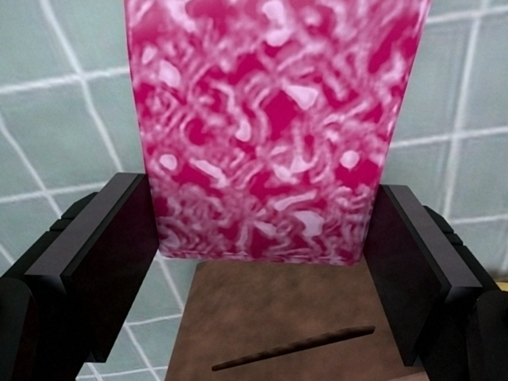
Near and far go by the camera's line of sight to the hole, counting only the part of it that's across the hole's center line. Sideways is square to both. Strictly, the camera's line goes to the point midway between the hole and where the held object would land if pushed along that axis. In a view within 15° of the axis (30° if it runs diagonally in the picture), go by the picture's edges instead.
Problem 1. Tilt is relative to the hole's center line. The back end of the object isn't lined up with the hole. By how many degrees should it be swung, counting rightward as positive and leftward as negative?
-25°
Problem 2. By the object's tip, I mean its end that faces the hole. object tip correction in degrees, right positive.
25
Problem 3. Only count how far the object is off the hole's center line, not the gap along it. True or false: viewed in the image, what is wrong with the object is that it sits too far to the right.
True
